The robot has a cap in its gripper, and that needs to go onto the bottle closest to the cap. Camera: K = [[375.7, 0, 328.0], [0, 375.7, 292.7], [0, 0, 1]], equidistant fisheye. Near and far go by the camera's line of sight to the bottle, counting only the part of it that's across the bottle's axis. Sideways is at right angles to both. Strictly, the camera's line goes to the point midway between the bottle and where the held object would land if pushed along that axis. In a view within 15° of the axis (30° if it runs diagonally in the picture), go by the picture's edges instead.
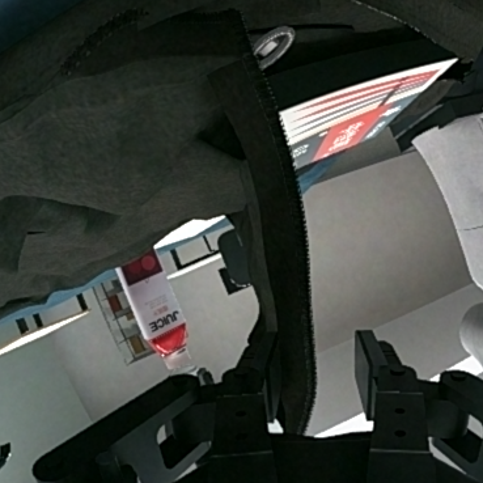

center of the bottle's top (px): (179, 363)
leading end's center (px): (182, 369)
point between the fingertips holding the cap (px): (186, 376)
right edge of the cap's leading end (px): (196, 364)
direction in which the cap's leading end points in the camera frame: [-0.24, -0.95, -0.17]
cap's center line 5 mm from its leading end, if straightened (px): (184, 372)
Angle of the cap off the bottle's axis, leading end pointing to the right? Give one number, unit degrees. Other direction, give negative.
6
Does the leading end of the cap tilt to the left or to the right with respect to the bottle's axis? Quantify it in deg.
6° right
